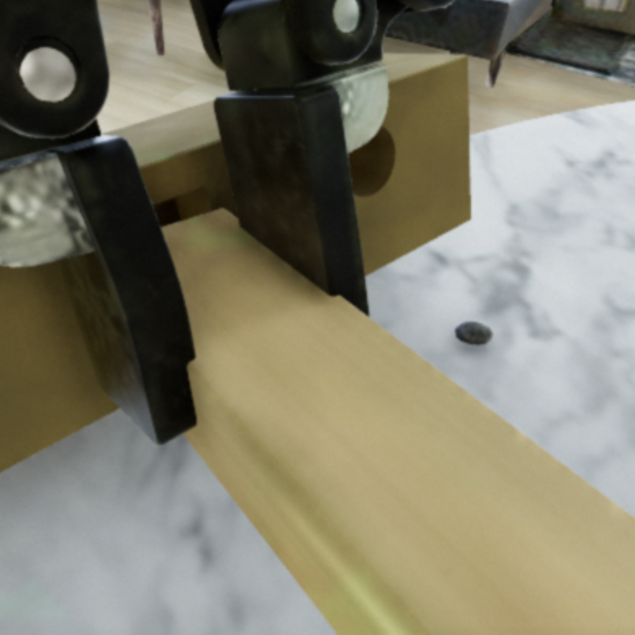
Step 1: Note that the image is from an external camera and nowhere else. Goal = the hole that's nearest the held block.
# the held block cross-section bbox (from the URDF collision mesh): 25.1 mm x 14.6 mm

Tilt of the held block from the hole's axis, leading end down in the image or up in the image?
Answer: Up

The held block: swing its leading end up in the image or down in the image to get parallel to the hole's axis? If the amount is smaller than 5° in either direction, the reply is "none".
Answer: Down

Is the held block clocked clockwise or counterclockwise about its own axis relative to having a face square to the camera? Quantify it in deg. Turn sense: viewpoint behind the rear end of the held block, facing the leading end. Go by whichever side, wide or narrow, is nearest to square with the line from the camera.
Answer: 34° clockwise

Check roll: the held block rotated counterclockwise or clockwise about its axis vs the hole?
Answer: Clockwise

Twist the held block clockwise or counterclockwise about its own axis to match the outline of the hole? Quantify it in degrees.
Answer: 7° counterclockwise

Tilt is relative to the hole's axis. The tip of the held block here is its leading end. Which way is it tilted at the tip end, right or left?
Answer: left

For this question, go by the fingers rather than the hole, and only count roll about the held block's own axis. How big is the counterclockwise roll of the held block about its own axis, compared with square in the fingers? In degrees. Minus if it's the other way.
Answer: -4

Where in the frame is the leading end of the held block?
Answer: (161, 262)

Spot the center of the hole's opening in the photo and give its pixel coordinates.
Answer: (150, 252)

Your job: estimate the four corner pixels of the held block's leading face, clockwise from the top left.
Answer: (85, 248), (224, 206), (222, 273), (95, 322)

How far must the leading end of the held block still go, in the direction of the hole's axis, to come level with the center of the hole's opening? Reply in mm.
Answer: 4.3 mm

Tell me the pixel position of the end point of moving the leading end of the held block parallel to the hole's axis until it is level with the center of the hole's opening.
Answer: (151, 255)

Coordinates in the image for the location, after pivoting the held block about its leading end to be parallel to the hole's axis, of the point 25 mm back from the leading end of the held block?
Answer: (237, 317)

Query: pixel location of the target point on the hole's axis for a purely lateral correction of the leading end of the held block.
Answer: (160, 259)

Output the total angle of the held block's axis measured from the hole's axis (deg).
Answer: 14
